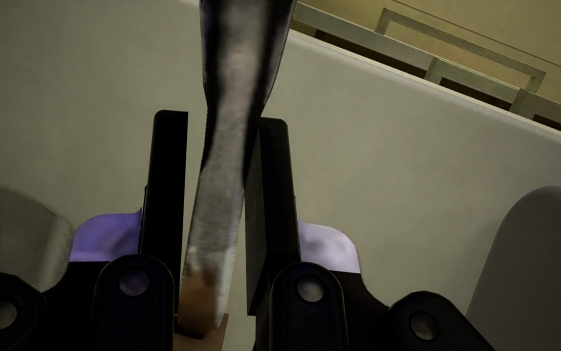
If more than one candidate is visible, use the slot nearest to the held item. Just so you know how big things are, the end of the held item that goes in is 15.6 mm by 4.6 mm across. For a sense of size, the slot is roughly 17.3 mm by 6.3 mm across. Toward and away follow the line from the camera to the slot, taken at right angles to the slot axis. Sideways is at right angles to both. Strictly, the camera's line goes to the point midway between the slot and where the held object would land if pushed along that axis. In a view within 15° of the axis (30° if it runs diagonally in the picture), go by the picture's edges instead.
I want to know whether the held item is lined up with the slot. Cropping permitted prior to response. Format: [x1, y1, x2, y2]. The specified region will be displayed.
[110, 181, 280, 351]
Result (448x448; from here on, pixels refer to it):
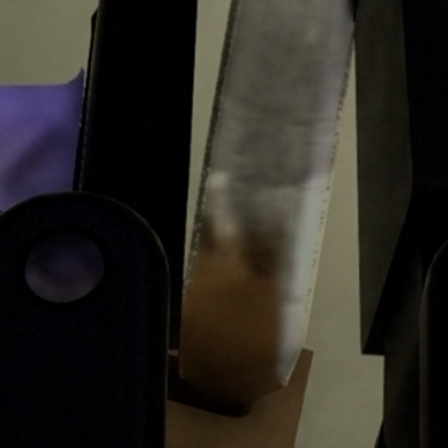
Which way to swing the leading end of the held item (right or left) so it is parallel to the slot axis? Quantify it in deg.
9° left
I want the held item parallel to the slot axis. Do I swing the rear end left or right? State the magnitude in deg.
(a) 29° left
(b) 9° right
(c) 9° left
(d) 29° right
b
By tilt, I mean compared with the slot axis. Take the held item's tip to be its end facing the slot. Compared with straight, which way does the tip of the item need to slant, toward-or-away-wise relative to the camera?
Toward the camera
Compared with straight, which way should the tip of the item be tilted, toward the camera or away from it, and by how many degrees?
Toward the camera, 7°
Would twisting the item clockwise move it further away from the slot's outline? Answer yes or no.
No
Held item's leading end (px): [230, 393]
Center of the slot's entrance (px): [190, 383]
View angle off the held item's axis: 24°
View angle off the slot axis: 29°
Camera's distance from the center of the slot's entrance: 21.7 cm
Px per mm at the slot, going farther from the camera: 6.9
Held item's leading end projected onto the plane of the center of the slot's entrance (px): [228, 396]
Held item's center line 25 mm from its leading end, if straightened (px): [282, 302]
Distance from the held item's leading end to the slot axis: 5.4 mm
